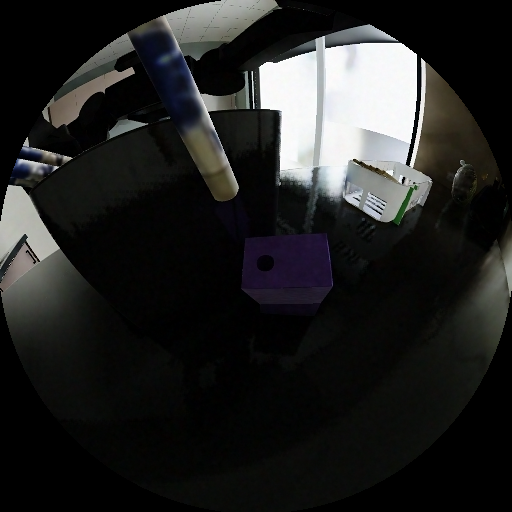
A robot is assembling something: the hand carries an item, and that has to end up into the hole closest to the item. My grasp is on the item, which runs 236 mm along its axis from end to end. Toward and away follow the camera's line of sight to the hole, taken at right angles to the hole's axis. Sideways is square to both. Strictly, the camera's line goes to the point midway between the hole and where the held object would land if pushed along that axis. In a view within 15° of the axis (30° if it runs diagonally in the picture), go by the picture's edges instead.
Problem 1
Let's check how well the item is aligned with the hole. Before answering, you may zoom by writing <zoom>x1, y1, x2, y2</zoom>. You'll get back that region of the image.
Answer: <zoom>110, 80, 360, 330</zoom>
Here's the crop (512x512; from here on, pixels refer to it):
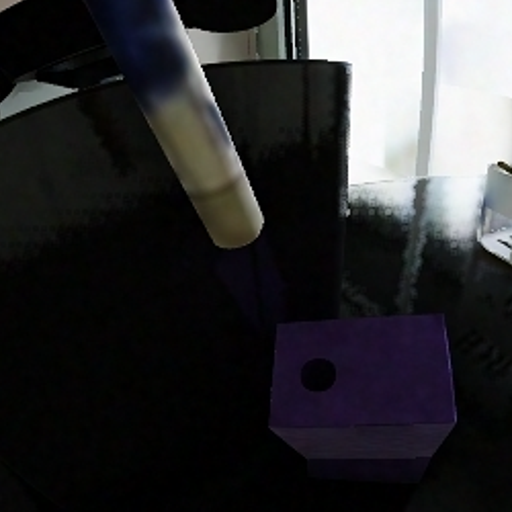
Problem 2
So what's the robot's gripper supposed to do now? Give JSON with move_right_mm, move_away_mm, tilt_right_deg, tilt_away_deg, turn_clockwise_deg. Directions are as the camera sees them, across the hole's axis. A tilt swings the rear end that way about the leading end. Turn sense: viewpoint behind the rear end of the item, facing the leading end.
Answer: {"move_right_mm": 1.6, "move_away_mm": -5.5, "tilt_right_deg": -1, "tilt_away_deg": -5, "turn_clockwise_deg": 0}
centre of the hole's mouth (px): (318, 374)
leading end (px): (240, 234)
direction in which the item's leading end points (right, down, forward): [0.24, 0.49, 0.84]
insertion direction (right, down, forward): [0.22, 0.42, 0.88]
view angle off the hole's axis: 24.6°
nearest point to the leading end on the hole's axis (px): (263, 253)
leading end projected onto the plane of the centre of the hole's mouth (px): (302, 357)
